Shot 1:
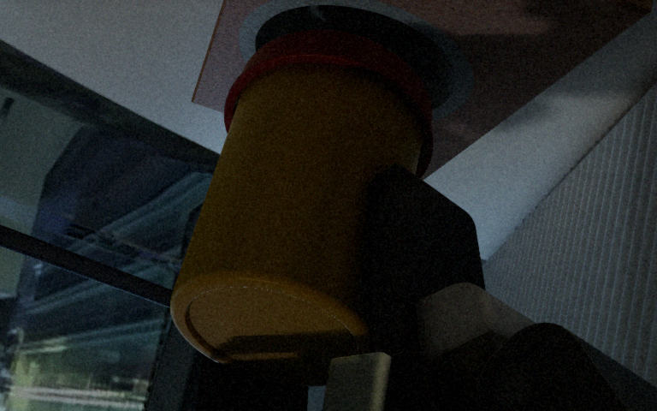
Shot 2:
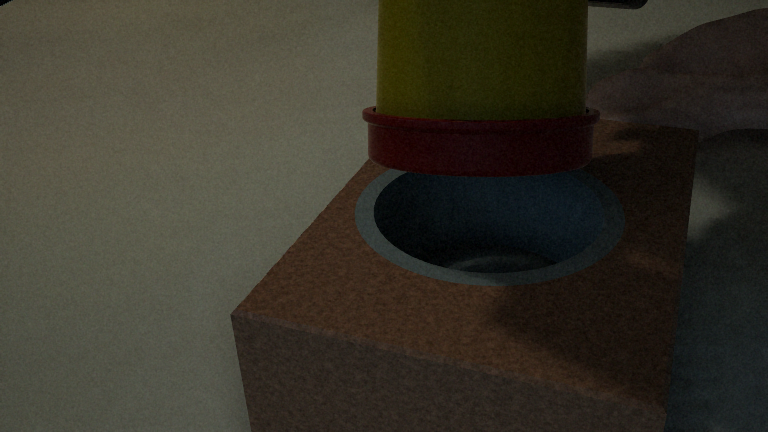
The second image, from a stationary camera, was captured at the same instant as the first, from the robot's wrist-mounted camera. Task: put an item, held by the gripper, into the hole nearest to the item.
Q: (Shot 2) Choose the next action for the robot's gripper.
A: Swing the item's tail end 18.2 degrees toward the viewer, pivoting on its leading end. Move the item 2.0 mm to the right. Then guide it straight in.
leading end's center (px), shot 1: (335, 107)
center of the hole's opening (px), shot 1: (354, 68)
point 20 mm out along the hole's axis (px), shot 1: (334, 149)
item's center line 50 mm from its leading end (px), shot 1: (280, 303)
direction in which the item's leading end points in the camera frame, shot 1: [0.19, -0.76, 0.62]
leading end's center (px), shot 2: (478, 159)
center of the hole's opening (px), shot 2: (487, 207)
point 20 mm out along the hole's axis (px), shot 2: (490, 113)
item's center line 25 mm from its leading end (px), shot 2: (481, 24)
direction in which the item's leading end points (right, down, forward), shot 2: [0.00, 0.98, 0.22]
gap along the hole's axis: 10.4 mm
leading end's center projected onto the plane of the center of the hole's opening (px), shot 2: (476, 206)
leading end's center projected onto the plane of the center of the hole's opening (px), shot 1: (345, 65)

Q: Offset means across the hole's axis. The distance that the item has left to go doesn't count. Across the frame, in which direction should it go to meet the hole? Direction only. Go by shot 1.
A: right

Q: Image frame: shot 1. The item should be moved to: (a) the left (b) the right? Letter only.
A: b
